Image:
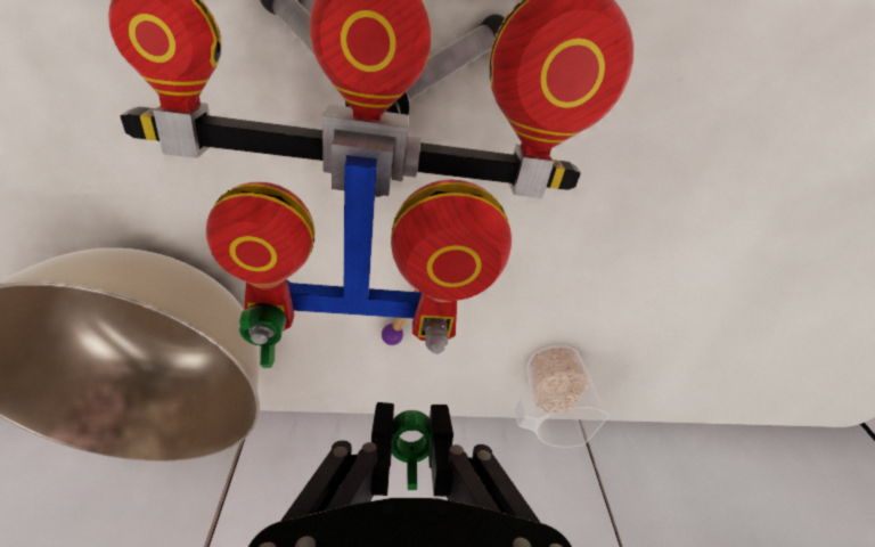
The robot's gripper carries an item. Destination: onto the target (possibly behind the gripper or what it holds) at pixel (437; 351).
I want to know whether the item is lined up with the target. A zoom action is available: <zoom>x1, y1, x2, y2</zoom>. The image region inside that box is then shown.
<zoom>310, 270, 530, 490</zoom>
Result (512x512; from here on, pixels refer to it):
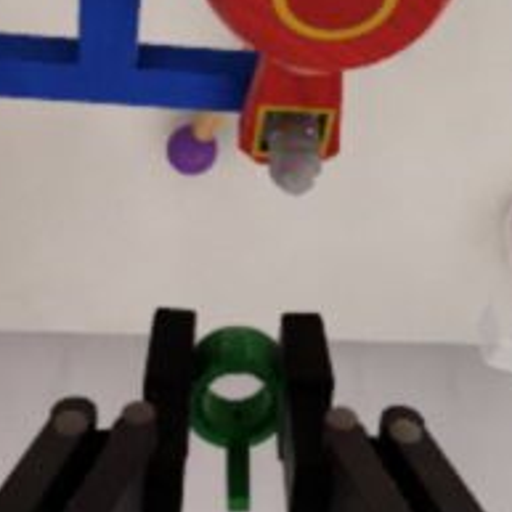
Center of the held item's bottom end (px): [235, 367]
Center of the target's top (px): [296, 189]
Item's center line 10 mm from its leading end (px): [236, 402]
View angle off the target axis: 49°
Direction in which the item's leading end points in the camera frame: [-0.07, -0.26, 0.96]
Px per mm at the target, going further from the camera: 3.3
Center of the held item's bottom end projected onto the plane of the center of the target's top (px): [239, 229]
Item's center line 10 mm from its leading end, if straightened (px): [234, 419]
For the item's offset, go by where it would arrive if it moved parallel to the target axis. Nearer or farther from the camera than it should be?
farther
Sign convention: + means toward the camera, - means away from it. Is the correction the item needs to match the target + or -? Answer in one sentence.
The correction is +.
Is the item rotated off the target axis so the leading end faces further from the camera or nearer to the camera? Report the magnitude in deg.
Further, 24°
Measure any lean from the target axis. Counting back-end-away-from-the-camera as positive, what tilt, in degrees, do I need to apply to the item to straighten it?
24 degrees
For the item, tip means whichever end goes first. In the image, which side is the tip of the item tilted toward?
Left
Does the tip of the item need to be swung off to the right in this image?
Yes.
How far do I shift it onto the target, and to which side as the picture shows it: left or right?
11.7 mm to the right
